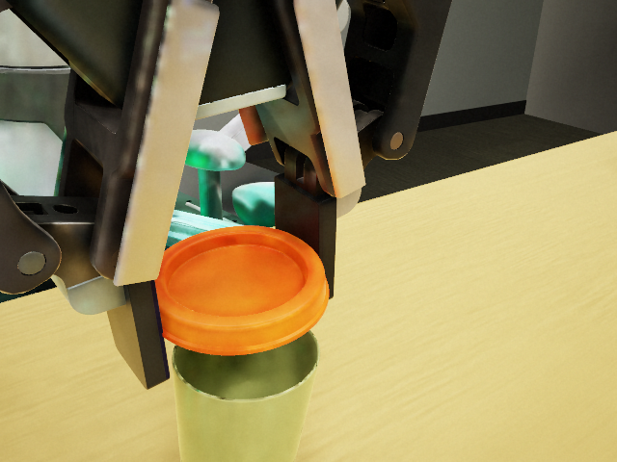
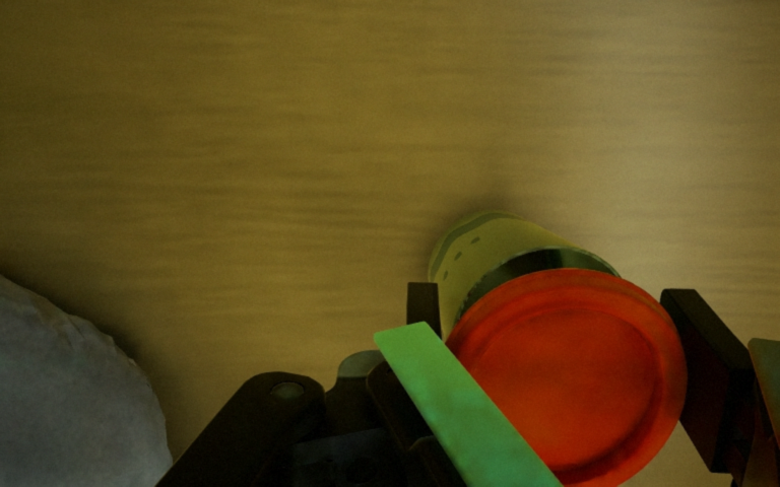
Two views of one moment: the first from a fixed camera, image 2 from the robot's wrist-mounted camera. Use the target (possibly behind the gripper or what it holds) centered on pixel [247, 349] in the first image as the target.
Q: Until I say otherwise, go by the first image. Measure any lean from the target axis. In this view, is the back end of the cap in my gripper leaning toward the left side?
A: Yes
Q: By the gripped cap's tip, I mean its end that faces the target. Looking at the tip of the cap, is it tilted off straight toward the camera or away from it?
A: Away
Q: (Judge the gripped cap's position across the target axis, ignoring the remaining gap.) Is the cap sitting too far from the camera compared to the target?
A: No
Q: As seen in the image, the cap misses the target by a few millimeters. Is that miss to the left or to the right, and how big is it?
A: To the left, 2 mm
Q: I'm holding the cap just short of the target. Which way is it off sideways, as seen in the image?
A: Left.
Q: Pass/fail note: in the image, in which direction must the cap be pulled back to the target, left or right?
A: Right
